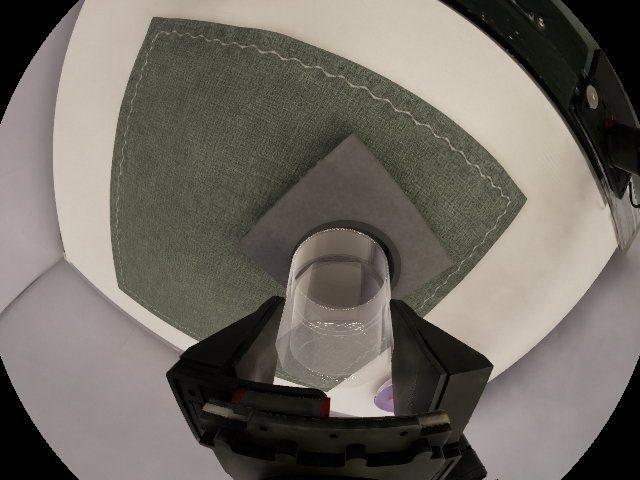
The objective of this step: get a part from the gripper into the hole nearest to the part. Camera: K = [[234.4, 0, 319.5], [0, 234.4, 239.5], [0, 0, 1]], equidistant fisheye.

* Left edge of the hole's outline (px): [297, 268]
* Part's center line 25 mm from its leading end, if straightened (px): [338, 292]
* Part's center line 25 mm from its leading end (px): [338, 291]
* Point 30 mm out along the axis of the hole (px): [344, 294]
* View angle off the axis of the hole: 35°
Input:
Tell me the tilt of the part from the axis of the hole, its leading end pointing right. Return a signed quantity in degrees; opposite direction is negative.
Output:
-1
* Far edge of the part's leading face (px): [337, 310]
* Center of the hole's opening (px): [345, 271]
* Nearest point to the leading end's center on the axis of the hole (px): [345, 274]
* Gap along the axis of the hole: 3 mm
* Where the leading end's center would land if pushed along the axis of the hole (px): [339, 271]
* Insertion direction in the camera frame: [0.11, -0.46, 0.88]
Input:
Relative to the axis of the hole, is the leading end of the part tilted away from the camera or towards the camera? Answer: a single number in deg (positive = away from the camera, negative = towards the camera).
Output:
3
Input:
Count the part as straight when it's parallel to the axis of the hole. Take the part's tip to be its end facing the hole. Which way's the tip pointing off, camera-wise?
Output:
Away from the camera.
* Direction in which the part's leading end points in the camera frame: [0.10, -0.41, 0.91]
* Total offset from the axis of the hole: 5 mm
